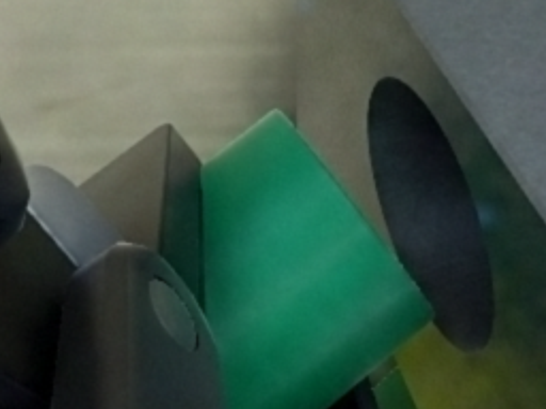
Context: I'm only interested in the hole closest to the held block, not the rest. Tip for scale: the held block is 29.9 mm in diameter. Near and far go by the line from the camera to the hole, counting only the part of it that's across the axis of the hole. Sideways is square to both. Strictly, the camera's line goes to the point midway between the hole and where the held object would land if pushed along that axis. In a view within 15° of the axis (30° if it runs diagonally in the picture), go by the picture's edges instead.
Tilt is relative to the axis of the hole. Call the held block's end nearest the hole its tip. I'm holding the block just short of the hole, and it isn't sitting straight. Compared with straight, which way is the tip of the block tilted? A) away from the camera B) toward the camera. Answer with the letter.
B

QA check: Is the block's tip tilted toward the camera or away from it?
The tip is tilted 13° toward the camera.

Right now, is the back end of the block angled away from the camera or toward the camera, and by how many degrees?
Away from the camera, 13 degrees

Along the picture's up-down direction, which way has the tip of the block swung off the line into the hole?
Upward

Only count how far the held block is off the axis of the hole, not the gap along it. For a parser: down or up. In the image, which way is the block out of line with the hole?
up

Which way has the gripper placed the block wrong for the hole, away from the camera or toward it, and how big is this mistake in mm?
Away from the camera, 3.1 mm.
